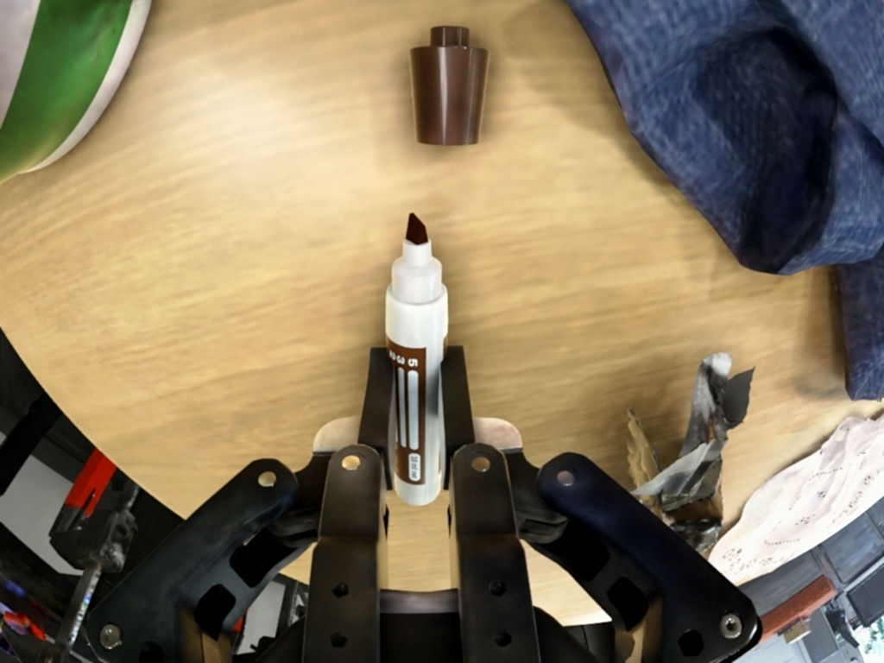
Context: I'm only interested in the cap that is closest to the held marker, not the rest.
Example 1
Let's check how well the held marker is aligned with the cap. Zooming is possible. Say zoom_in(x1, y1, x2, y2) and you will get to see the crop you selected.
zoom_in(270, 70, 510, 310)
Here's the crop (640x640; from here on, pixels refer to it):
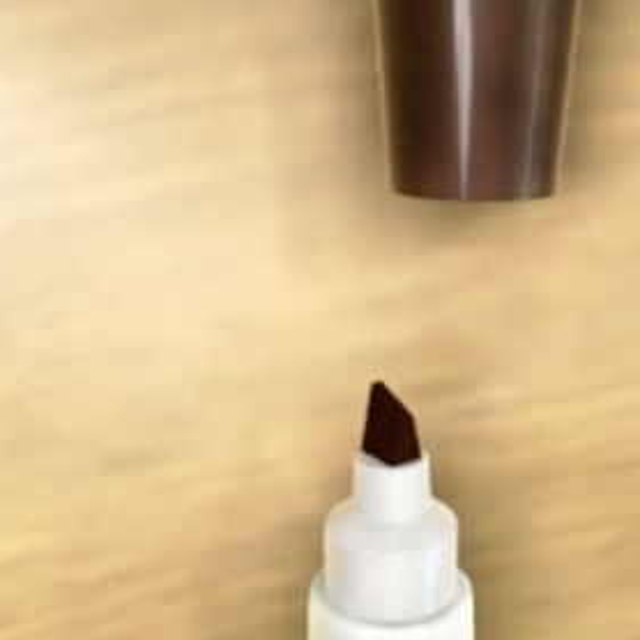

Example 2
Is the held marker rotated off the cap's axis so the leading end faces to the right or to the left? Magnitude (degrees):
1 degree right

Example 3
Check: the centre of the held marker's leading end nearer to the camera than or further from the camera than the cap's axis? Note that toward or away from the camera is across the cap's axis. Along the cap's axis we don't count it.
nearer

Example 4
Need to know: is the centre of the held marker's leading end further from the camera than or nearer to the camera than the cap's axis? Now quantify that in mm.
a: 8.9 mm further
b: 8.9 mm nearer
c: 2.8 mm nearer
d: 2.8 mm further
b

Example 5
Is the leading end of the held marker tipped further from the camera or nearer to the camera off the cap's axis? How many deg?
5 degrees nearer

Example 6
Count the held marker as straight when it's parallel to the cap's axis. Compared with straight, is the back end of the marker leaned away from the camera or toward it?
Away from the camera

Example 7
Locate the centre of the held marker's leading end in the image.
(388, 387)

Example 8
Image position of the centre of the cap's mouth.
(472, 191)

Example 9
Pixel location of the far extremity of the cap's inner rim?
(470, 183)

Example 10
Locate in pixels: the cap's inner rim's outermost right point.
(549, 193)

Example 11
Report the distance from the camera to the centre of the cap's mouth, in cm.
10.9 cm

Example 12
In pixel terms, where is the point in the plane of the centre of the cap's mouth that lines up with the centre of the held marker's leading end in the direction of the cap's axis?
(388, 203)

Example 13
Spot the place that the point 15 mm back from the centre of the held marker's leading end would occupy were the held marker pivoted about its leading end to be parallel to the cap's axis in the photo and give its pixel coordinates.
(389, 540)

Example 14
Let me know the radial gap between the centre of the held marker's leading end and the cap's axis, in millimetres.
11.5
